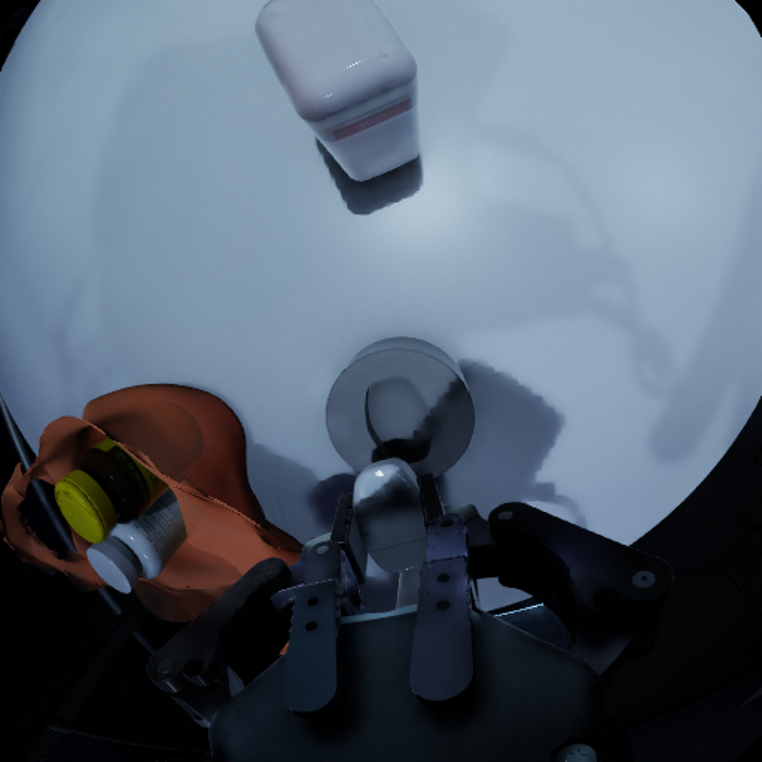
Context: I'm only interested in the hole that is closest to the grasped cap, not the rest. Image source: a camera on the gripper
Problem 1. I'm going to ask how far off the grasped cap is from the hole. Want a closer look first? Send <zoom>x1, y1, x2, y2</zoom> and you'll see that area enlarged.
<zoom>280, 240, 610, 570</zoom>
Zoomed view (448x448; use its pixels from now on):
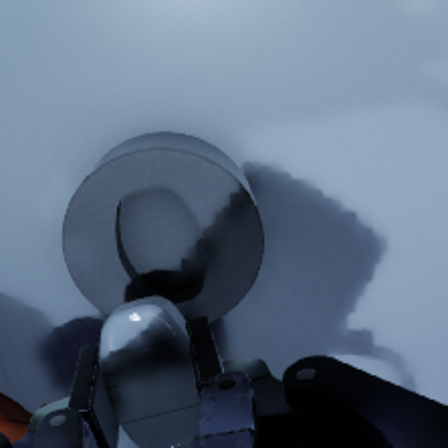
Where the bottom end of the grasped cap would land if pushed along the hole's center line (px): (163, 311)
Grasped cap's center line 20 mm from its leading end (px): (152, 380)
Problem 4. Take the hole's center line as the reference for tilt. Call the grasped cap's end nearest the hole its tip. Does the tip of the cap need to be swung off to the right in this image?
No.
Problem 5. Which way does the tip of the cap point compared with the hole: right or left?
Right
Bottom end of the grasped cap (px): (157, 364)
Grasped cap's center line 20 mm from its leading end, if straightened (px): (152, 404)
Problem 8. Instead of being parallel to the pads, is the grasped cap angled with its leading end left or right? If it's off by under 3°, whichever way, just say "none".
none
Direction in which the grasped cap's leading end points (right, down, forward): [0.12, 0.10, 0.99]
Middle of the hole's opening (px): (161, 248)
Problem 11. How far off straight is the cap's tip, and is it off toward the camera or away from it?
24°, away from the camera
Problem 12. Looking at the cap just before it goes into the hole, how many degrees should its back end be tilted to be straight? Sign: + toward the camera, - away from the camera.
-24°
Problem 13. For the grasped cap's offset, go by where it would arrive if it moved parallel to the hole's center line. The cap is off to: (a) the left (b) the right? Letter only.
b
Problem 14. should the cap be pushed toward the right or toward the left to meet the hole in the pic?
toward the left
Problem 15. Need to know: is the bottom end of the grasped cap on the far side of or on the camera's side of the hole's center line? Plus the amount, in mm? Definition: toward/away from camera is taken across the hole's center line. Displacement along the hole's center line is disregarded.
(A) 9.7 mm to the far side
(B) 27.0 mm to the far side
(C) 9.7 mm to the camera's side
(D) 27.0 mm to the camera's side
B
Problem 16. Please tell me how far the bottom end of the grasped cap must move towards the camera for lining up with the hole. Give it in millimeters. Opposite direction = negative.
27.0
